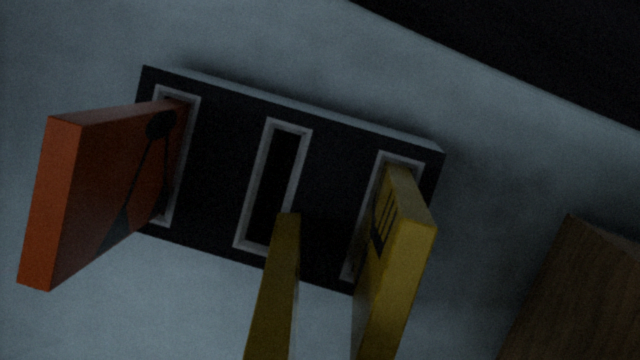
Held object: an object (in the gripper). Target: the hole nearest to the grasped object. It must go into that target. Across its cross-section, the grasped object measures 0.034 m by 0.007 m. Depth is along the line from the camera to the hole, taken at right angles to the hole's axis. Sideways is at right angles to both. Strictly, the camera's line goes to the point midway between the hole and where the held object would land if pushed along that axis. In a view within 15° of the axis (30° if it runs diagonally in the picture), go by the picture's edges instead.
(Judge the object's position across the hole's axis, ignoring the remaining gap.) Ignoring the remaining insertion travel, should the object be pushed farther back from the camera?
No.
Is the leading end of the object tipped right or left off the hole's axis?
Left
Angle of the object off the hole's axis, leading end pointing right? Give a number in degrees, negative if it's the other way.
-5
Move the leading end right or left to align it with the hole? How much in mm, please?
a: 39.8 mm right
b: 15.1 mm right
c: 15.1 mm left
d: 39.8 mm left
c
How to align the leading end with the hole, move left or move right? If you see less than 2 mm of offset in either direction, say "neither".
Left
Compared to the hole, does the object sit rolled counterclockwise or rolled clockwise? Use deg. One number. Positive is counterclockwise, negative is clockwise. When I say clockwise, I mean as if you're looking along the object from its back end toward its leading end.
+14
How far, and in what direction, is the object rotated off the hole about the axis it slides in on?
14 degrees counterclockwise
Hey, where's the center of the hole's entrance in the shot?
(271, 189)
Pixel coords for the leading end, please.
(288, 267)
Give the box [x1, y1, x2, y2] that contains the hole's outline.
[239, 124, 305, 252]
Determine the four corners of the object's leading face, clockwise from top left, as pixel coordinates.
(277, 212), (301, 212), (298, 319), (275, 319)
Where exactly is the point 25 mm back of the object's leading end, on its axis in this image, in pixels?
(283, 300)
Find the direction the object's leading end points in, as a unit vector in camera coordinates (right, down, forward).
[-0.01, -0.20, 0.98]
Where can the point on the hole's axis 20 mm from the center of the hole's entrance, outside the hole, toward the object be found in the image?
(260, 204)
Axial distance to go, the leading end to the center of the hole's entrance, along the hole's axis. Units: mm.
Unclear from nearly end-on: about 0 to 11 mm. A look from the side would settle it.
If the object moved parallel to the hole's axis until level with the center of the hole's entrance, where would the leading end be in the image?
(288, 264)
